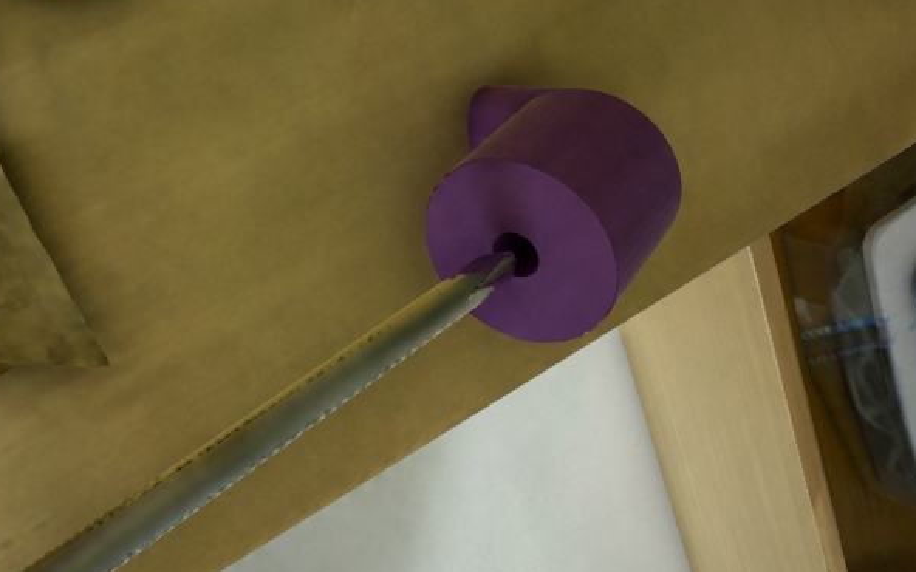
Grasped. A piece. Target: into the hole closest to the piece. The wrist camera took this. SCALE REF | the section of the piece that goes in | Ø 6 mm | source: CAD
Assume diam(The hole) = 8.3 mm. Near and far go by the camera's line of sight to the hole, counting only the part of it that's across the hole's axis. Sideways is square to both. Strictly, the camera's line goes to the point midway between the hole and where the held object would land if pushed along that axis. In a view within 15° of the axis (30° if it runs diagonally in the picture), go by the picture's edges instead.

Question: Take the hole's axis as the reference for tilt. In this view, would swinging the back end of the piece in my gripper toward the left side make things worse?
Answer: Yes

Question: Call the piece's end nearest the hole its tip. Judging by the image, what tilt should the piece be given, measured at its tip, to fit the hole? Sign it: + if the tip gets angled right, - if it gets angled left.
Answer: -8.8°

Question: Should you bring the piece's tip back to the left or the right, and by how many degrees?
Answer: The left, 8.8°
